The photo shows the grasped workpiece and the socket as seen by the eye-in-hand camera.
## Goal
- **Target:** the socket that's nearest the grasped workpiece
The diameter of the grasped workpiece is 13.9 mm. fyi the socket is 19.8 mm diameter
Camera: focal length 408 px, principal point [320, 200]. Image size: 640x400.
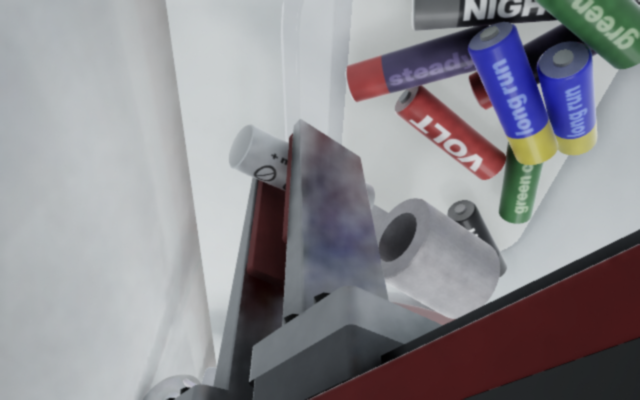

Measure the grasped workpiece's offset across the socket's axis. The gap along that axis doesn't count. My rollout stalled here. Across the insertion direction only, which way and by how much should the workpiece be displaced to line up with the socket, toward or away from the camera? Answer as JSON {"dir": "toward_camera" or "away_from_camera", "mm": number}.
{"dir": "toward_camera", "mm": 2.5}
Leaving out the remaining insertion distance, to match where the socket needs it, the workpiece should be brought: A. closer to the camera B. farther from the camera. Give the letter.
A
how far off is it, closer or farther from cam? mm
farther, 2.5 mm
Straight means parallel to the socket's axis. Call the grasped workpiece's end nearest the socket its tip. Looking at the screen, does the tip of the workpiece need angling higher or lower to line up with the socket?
Lower
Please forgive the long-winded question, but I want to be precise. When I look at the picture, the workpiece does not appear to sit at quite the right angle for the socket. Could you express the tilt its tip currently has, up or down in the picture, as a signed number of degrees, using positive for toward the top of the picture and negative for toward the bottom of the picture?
+6°
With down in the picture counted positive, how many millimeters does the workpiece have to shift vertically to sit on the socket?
4.0 mm
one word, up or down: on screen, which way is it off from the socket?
up
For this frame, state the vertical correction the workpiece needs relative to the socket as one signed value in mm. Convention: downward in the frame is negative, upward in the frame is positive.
-4.0 mm
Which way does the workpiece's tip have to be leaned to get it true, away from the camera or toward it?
Toward
